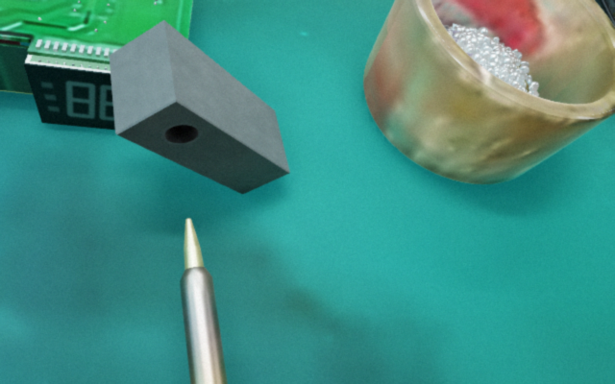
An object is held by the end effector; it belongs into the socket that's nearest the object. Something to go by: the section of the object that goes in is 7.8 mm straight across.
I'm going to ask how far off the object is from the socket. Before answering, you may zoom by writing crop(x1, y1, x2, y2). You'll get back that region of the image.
crop(80, 80, 310, 310)
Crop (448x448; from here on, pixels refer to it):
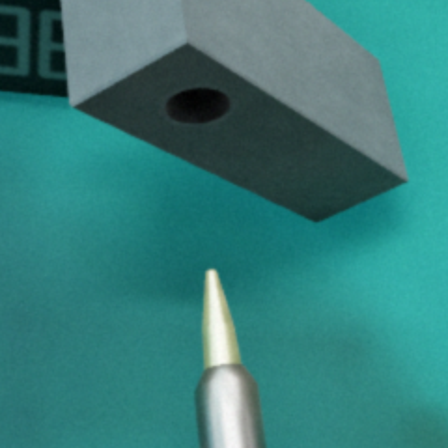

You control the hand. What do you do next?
Shift the object 1.5 mm to the right and 2.2 mm further from the camera. Then guide it straight in.

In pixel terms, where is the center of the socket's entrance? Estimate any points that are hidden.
(198, 106)

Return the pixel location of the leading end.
(210, 269)

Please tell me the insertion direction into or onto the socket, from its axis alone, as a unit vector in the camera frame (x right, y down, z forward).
[-0.23, -0.89, 0.40]

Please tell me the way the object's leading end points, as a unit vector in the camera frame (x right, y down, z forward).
[-0.22, -0.88, 0.42]

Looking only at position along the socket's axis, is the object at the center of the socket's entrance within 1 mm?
No

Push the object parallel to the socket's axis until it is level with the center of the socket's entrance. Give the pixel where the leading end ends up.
(186, 99)

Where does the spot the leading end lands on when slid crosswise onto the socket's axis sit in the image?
(223, 274)

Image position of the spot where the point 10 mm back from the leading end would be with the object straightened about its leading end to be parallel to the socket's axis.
(221, 342)

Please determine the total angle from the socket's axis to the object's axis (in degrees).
1
